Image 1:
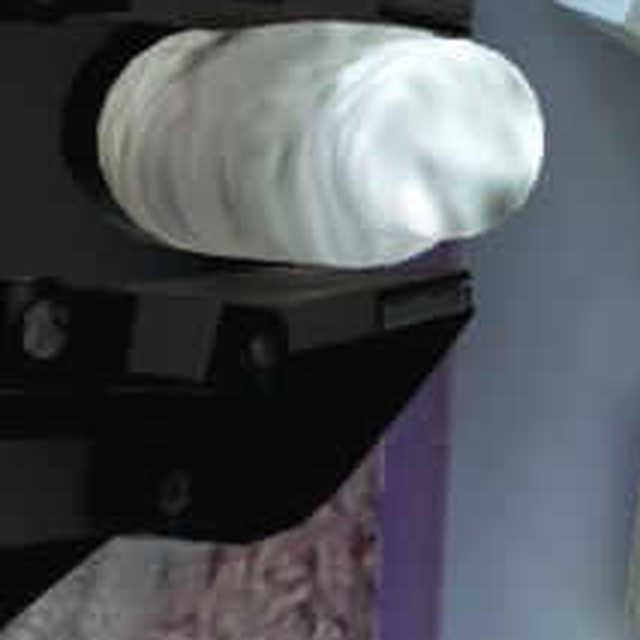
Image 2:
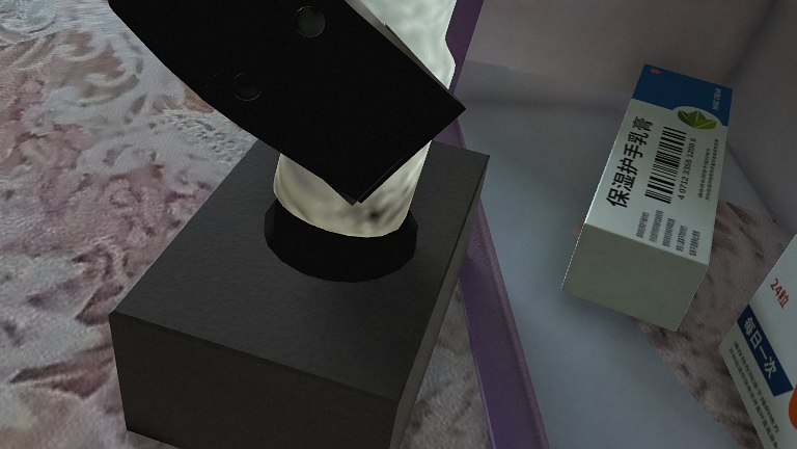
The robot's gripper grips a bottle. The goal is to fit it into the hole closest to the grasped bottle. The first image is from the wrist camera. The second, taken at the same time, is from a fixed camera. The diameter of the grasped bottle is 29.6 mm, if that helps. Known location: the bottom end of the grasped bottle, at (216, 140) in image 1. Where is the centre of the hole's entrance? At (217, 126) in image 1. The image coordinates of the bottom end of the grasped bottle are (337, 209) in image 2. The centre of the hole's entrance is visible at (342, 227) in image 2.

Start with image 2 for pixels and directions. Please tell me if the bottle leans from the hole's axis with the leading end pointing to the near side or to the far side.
Near side
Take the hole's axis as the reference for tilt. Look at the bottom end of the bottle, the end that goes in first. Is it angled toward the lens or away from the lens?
toward
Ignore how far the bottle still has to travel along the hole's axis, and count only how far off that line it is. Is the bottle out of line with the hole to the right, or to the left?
left
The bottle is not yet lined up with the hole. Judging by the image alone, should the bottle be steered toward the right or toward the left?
Toward the right
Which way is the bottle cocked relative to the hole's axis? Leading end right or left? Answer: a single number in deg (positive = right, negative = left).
-9.9
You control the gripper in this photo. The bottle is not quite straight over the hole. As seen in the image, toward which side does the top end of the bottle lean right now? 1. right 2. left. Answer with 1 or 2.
1
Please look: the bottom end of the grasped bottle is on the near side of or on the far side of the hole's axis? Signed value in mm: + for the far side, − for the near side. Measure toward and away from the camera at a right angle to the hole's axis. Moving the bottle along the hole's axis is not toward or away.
-1
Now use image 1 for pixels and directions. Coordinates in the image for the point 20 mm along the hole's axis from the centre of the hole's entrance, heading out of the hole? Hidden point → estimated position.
(263, 166)
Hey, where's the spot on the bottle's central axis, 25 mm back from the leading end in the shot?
(316, 139)
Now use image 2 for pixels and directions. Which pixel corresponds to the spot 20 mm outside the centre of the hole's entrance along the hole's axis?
(349, 154)
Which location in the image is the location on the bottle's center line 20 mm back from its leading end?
(361, 124)
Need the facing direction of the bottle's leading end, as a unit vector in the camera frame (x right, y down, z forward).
[-0.29, 0.88, 0.38]
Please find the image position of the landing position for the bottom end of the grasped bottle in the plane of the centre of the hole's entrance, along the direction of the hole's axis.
(335, 228)
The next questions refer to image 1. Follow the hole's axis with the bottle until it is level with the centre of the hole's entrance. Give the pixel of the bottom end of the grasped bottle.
(204, 130)
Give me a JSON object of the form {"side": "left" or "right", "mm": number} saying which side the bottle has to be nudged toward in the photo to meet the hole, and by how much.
{"side": "right", "mm": 2}
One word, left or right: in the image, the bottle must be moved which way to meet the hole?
right
